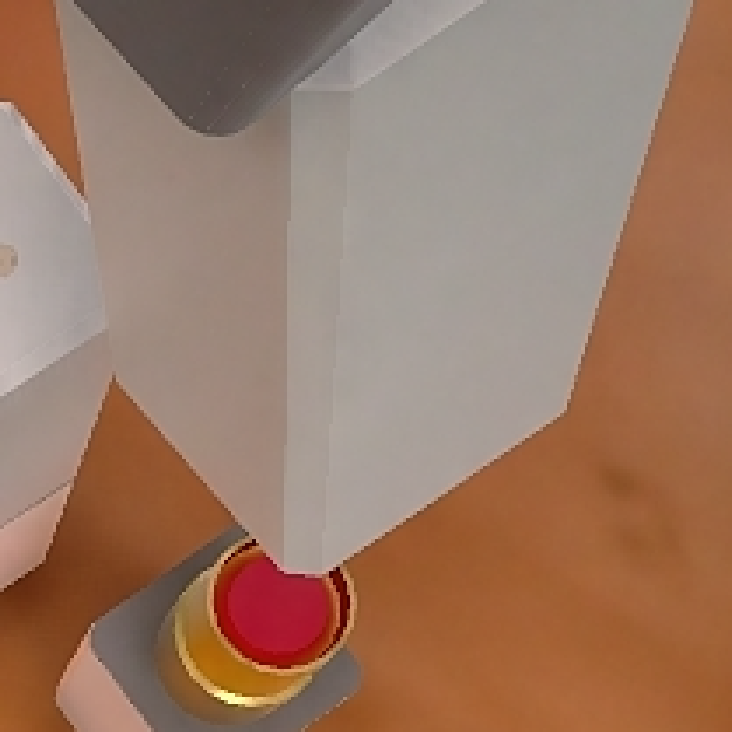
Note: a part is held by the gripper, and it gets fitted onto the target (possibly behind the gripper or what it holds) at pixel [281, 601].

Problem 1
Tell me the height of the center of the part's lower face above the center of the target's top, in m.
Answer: 0.0403 m

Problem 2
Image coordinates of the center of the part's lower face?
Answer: (333, 378)

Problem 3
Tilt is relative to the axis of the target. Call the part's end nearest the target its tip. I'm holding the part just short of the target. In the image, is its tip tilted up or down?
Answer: Down

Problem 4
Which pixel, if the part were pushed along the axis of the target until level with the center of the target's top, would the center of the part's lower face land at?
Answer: (208, 548)

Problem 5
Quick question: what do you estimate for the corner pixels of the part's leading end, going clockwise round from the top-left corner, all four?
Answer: (100, 362), (365, 183), (588, 396), (299, 591)

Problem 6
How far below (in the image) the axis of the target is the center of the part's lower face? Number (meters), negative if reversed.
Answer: -0.0049

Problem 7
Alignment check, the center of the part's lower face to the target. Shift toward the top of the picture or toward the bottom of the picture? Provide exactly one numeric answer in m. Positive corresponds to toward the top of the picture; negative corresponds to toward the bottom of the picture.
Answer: -0.0049

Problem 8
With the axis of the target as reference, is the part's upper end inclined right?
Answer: no
